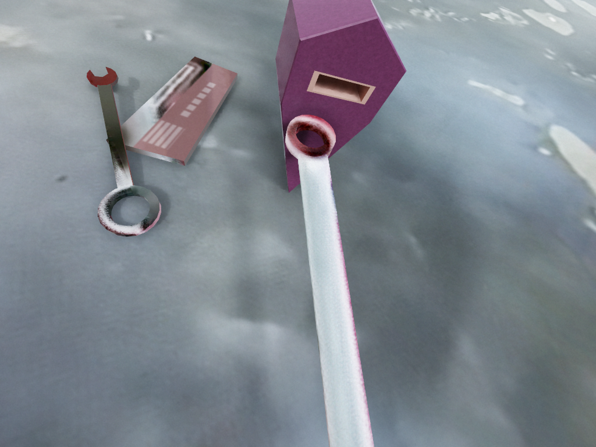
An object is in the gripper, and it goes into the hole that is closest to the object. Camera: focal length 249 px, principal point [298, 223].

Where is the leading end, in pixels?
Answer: [307, 119]

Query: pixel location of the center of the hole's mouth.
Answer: [341, 88]

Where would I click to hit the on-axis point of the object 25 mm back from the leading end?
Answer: [313, 161]

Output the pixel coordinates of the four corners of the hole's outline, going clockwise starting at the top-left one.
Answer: [319, 73], [370, 87], [361, 102], [312, 90]

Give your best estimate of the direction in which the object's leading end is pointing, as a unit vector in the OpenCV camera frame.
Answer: [-0.10, -0.93, 0.35]

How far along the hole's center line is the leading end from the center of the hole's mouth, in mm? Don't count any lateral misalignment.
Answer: 2.6 mm

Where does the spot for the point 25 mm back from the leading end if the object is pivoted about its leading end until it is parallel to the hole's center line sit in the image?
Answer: [314, 158]

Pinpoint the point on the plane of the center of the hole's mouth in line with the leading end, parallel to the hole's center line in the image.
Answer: [306, 115]

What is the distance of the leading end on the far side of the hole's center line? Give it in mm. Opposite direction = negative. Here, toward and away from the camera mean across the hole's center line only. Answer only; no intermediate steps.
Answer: 8.4

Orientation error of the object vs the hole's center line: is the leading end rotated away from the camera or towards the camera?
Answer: Towards

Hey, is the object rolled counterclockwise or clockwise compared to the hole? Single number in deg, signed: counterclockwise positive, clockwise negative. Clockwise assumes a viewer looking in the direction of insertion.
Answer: 8

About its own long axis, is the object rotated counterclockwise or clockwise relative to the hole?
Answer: Counterclockwise

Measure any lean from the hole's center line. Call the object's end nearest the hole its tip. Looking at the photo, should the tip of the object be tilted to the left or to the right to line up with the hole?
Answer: To the left.

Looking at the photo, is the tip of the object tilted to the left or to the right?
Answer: To the right.
